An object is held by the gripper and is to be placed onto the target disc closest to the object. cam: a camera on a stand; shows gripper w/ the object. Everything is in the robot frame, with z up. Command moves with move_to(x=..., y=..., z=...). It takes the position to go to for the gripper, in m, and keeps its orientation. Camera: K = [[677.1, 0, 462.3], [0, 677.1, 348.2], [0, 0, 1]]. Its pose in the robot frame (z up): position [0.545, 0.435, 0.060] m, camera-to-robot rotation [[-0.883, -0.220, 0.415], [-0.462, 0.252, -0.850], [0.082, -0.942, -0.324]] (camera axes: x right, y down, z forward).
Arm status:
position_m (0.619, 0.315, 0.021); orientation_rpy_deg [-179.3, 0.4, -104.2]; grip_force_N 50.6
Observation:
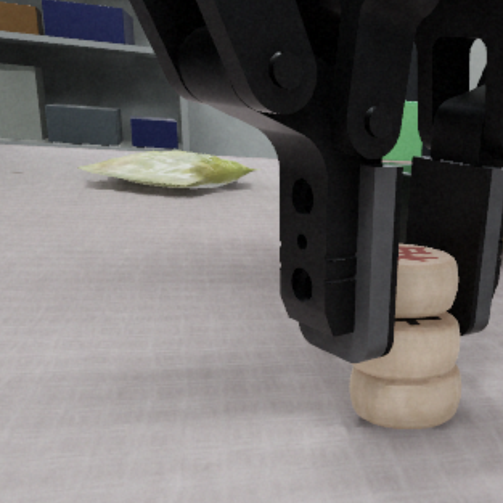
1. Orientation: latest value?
[-179.3, 0.4, -104.2]
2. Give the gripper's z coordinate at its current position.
0.021
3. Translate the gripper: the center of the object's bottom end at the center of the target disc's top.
move_to(x=0.617, y=0.316, z=0.019)
